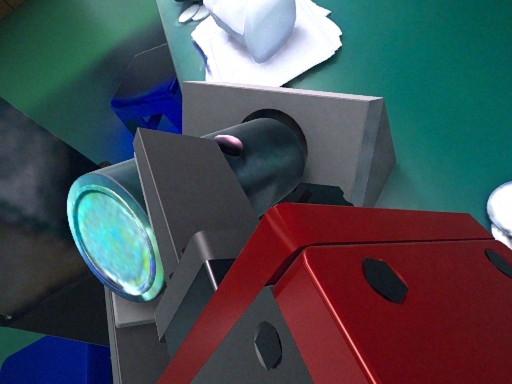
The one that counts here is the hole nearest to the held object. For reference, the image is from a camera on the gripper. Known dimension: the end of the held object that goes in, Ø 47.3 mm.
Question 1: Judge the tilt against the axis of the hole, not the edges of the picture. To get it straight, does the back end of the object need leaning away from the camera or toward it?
Toward the camera
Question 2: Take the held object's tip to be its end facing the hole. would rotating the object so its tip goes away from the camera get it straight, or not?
yes
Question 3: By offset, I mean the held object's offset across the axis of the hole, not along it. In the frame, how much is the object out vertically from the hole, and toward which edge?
4.2 mm, toward the bottom edge
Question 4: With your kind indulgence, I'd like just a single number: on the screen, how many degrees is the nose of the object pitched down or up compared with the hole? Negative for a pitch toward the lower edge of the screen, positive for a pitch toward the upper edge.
+3°
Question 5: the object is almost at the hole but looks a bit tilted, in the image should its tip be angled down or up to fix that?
its tip should be angled down.
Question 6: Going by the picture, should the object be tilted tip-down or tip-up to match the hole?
tip-down
